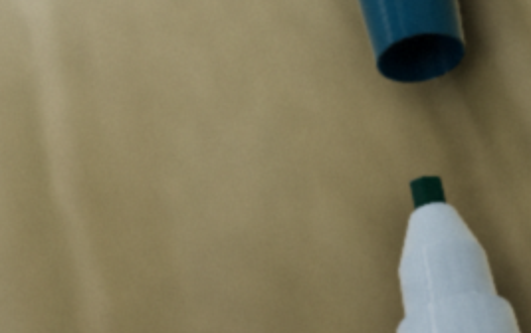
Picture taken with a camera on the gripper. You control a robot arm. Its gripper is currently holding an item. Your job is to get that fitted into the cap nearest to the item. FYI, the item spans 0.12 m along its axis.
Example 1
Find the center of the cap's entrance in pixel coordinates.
x=421, y=58
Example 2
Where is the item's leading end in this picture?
x=421, y=175
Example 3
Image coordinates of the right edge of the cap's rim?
x=463, y=48
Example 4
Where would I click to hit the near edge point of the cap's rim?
x=416, y=35
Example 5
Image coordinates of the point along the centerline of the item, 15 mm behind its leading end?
x=439, y=264
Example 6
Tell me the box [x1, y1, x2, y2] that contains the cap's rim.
[379, 33, 462, 81]
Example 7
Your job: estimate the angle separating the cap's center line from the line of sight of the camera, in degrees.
58 degrees
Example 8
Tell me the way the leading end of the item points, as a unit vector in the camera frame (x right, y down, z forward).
[-0.23, -0.74, 0.63]
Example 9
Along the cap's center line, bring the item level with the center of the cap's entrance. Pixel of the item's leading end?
x=397, y=64
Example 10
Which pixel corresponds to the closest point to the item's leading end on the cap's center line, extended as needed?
x=446, y=169
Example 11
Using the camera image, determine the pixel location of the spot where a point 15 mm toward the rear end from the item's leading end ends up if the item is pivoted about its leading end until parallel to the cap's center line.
x=441, y=270
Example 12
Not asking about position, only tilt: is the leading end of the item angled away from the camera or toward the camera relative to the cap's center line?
away
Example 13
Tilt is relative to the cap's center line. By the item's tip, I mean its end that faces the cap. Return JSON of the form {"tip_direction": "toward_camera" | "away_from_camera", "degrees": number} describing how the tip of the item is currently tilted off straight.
{"tip_direction": "away_from_camera", "degrees": 7}
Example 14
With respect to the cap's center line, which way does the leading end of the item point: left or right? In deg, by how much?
0 degrees
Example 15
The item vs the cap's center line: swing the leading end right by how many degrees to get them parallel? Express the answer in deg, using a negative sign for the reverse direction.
0
